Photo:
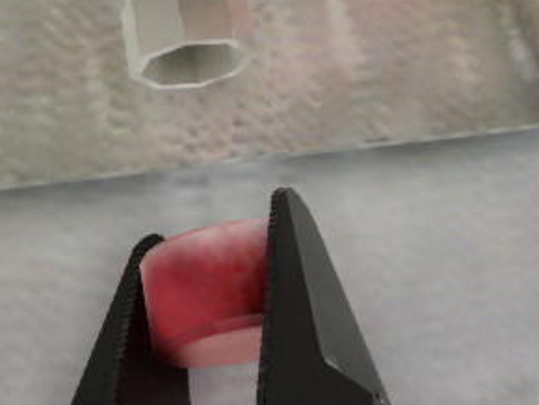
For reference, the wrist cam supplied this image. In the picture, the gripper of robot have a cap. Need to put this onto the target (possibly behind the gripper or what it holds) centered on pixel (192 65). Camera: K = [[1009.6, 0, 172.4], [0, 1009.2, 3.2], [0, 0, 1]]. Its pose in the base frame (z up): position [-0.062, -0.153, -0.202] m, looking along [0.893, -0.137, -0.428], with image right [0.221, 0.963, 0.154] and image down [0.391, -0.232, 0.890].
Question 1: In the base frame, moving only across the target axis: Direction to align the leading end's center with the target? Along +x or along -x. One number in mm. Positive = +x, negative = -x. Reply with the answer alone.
-7

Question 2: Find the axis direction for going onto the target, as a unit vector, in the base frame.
[0.00, 0.00, -1.00]

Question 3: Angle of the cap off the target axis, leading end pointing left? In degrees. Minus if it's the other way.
1

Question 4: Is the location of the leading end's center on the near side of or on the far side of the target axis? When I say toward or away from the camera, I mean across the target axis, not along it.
Far side

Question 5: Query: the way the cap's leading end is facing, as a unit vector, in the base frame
[0.09, -0.03, -1.00]

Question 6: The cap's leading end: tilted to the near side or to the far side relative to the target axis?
Far side
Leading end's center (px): (223, 248)
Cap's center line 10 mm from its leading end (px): (238, 323)
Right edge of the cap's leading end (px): (307, 232)
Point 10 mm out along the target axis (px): (204, 133)
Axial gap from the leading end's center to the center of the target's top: 24 mm
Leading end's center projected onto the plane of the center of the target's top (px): (194, 82)
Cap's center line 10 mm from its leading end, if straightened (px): (237, 324)
